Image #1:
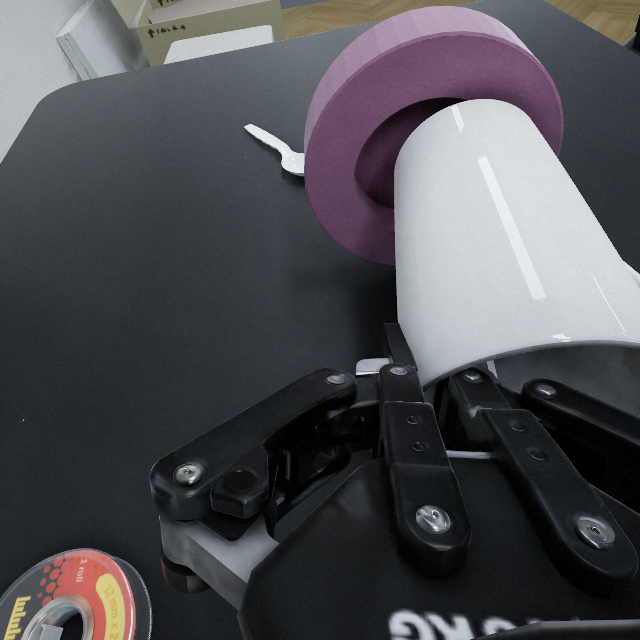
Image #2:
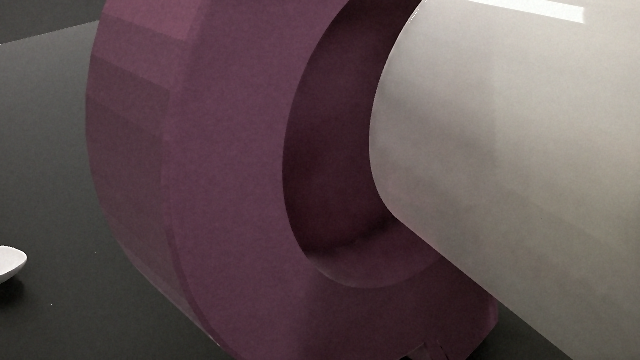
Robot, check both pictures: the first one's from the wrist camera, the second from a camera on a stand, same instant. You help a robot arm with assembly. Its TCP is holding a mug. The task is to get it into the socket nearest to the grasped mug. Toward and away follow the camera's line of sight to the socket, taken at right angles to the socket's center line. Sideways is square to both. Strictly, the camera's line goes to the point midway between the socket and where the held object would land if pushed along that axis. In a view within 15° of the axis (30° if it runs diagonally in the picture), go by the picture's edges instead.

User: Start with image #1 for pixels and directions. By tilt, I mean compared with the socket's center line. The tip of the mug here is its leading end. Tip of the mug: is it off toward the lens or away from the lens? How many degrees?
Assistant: Toward the lens, 4°
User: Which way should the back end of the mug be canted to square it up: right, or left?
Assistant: It should be canted right.
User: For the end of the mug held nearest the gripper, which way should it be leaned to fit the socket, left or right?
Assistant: right
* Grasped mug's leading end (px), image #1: (463, 165)
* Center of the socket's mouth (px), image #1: (429, 175)
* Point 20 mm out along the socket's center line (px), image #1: (436, 198)
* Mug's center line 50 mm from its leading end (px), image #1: (484, 237)
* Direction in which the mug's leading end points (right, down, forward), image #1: [0.00, -0.83, 0.56]
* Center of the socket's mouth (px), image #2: (418, 132)
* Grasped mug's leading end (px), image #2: (475, 95)
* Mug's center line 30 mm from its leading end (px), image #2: (587, 143)
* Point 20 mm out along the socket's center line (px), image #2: (489, 158)
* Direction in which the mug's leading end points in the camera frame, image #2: [-0.61, -0.41, 0.68]
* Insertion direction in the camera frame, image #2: [-0.63, -0.32, 0.70]
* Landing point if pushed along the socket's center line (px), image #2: (465, 92)
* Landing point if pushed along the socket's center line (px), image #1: (461, 161)
